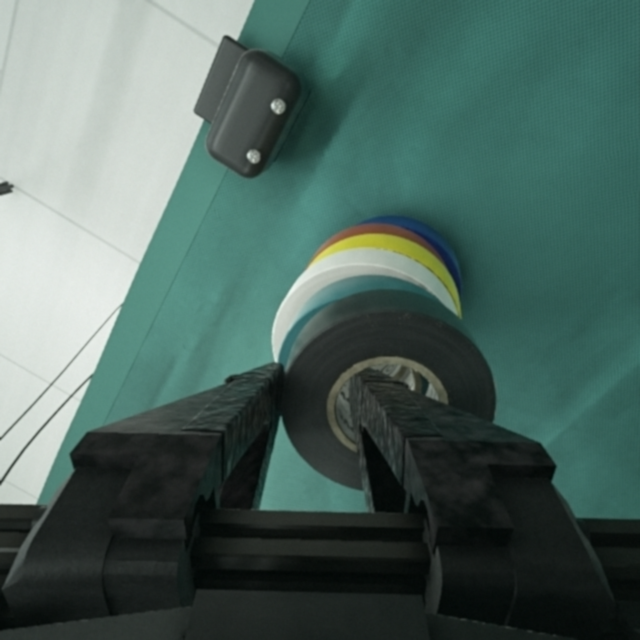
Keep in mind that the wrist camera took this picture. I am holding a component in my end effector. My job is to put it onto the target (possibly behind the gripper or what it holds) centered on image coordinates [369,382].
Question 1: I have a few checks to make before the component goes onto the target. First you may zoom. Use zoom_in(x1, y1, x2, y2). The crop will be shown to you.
zoom_in(240, 160, 600, 520)
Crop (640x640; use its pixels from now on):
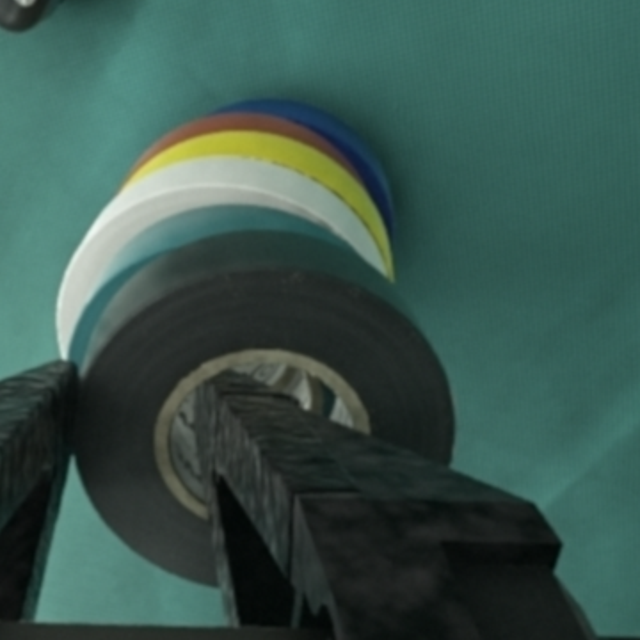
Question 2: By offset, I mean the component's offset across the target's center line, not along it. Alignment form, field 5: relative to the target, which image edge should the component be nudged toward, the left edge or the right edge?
Left edge
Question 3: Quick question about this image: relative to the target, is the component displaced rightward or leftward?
It's displaced rightward.
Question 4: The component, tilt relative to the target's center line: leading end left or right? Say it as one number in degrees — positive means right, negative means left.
-7.8
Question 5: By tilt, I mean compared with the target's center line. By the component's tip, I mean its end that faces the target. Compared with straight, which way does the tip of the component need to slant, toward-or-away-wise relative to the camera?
Toward the camera
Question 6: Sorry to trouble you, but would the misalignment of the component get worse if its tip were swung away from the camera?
Yes
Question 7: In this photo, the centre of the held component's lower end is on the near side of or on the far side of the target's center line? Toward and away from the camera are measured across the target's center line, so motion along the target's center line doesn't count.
Near side
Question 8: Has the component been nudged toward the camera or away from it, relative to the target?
Toward it
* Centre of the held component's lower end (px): (254, 390)
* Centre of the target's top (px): (230, 396)
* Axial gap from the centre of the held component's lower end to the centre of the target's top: 7 mm
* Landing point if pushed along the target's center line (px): (257, 371)
